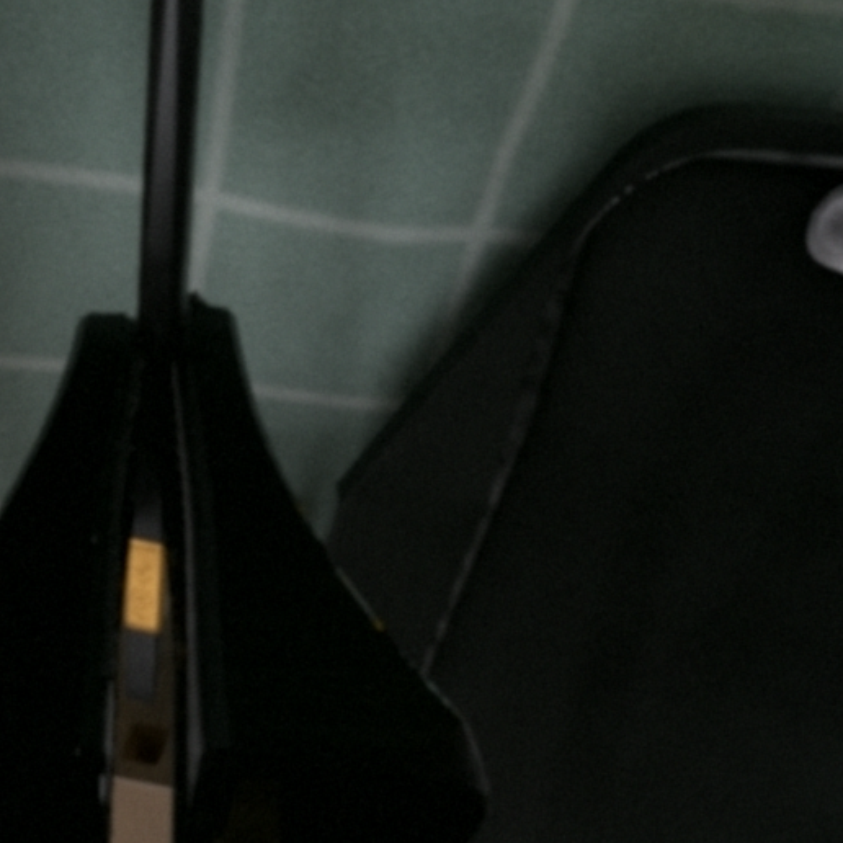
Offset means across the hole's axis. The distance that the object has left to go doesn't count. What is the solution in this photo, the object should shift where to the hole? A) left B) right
A
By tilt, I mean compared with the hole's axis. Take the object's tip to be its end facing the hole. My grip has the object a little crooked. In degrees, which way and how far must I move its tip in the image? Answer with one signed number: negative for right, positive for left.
-7°
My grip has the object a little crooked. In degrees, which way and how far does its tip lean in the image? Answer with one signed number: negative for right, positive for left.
7°
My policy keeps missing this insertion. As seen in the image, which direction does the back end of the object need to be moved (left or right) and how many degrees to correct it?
Left, 7 degrees
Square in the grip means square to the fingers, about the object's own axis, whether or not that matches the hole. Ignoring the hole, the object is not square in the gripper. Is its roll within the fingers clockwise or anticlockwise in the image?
Clockwise
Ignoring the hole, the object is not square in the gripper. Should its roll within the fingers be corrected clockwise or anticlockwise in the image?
Anticlockwise
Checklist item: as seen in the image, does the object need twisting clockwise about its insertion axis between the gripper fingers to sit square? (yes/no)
No
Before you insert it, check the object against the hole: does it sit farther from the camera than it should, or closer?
Farther
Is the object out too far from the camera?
Yes
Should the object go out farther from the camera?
No
